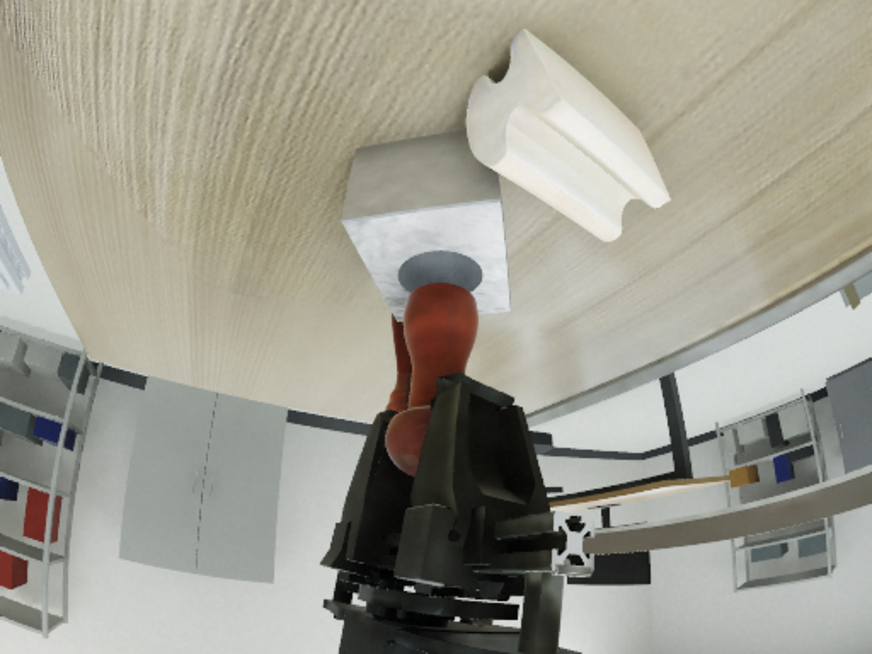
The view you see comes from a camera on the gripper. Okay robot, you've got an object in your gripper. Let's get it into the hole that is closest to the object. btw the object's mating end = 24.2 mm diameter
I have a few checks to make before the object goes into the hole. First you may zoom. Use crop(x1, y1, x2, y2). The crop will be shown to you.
crop(310, 210, 550, 450)
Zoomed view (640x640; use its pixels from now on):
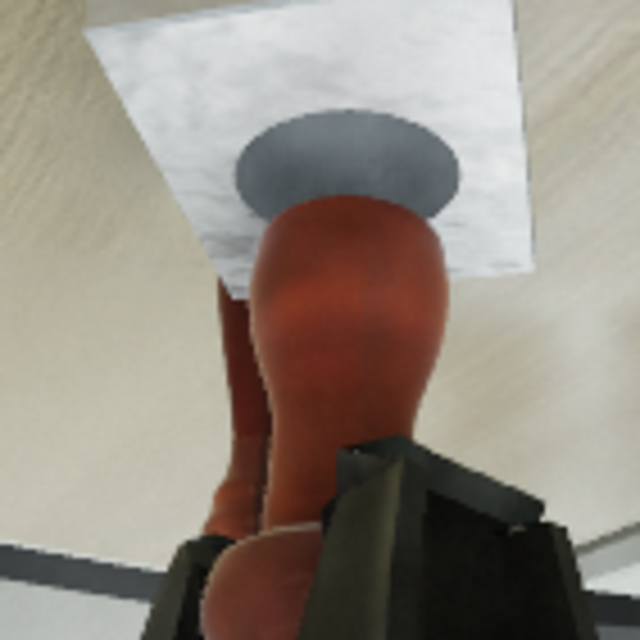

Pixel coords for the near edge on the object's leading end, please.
(351, 190)

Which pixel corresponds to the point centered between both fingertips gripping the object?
(344, 518)

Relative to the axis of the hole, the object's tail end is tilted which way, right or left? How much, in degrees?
2 deg left

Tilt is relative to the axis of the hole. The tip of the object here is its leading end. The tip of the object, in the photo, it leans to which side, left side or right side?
right

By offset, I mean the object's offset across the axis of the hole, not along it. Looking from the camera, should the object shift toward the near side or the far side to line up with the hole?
Near side

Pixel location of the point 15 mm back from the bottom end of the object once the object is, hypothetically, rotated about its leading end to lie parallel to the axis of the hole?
(351, 358)

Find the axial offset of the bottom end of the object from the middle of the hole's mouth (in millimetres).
4.2

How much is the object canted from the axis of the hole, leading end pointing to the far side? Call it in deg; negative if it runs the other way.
5

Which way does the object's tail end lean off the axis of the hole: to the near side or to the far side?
near side

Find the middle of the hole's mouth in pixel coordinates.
(347, 180)

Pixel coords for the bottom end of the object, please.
(351, 250)

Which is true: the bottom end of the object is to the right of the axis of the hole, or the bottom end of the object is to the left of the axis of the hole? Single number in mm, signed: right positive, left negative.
0.4

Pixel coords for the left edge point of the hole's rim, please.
(233, 181)

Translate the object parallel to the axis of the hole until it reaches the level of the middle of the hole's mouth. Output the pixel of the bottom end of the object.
(351, 221)
